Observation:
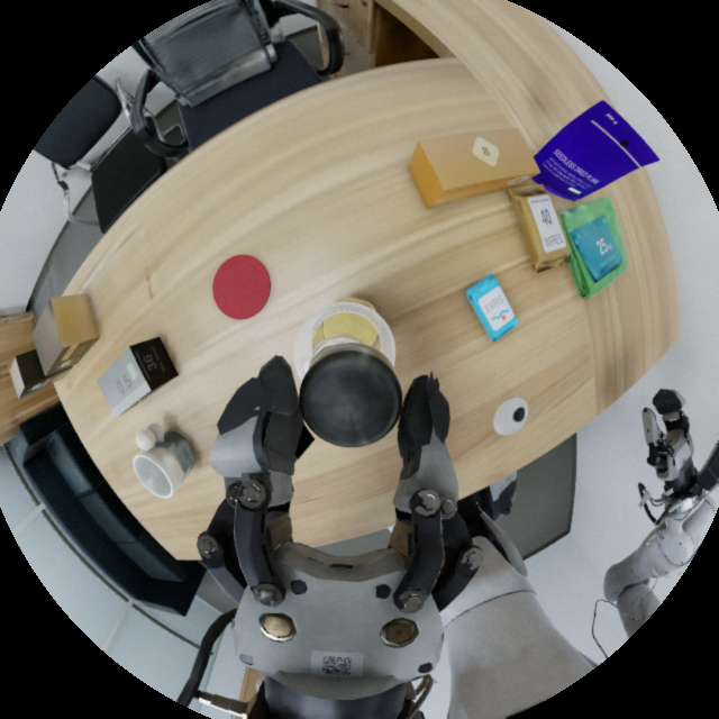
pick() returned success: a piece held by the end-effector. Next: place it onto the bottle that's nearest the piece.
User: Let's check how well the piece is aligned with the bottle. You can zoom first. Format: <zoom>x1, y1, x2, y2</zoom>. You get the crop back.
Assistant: <zoom>280, 290, 450, 460</zoom>
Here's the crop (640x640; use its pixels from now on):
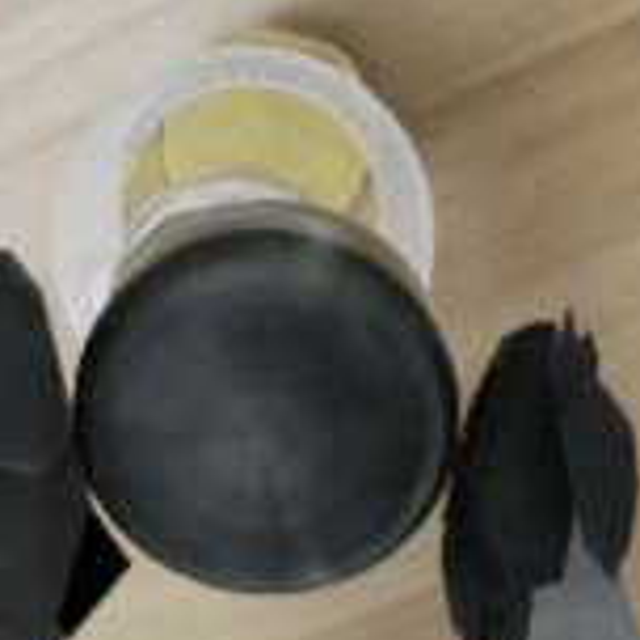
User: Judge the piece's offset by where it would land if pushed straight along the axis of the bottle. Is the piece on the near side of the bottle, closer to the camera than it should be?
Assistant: Yes
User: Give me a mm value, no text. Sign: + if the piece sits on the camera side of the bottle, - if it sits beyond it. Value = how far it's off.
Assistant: 2
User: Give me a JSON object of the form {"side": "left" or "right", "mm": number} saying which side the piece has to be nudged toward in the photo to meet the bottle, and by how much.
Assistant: {"side": "left", "mm": 6}
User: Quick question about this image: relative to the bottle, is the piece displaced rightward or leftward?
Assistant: It's displaced rightward.
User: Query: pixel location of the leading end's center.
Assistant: (270,370)
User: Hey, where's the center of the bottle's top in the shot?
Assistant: (229,330)
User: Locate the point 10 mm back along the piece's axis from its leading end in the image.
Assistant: (267,403)
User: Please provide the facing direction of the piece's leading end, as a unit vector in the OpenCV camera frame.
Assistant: [0.01, -0.26, 0.97]
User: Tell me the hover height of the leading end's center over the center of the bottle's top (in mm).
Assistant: 18 mm
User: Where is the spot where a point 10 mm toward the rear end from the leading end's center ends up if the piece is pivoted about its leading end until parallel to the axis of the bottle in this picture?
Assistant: (268,402)
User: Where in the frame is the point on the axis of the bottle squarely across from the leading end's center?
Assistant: (220,378)
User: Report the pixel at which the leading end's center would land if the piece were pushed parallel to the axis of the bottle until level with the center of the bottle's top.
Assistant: (273,323)
